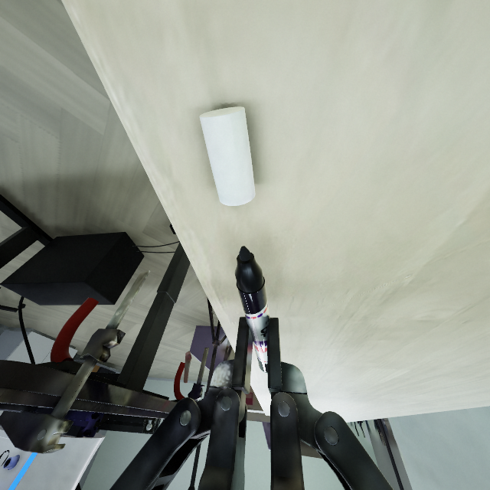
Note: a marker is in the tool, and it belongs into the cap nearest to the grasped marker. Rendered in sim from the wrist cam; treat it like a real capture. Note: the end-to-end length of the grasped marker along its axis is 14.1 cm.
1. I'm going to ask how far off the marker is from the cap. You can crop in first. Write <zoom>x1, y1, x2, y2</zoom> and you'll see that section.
<zoom>180, 160, 310, 290</zoom>
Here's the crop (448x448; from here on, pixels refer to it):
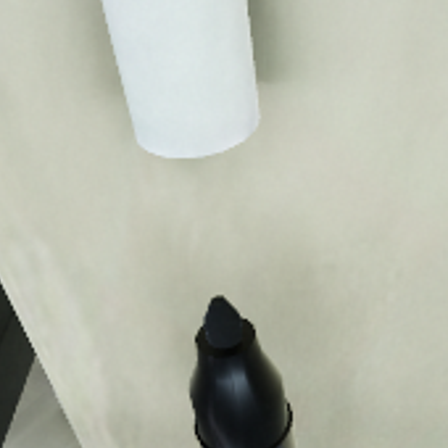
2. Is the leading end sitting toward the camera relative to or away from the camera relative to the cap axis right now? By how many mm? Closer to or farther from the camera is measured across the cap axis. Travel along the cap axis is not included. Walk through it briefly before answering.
Leading end at (217, 298), cap at (197, 123)
Gap along the axis ≈ 18.4 mm
Pushed straight in, it lands at (192, 172)
Its miss has a component of 46.7 px toward the camera
Scale that way ≈ 4.68 px/mm
Offset = 46.7 / 4.68 = 10.0 mm
Final answer: Toward, 10.0 mm
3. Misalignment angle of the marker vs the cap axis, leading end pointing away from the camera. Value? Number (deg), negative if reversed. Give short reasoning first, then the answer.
Leading end at (217, 298)
20 mm back along its center line: (239, 403)
If it were straight, that would be at (236, 395)
The difference has a component of 9.3 px toward the camera
At about 5.6 px/mm, that's 9.3 / 5.6 = 1.7 mm
Its rear end leans asin(1.7 / 20) = 5° that way, so its leading end points away from the camera
Final answer: 5
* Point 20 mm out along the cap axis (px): (221, 254)
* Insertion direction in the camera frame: [-0.13, -0.71, -0.69]
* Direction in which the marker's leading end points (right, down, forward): [-0.15, -0.77, -0.62]
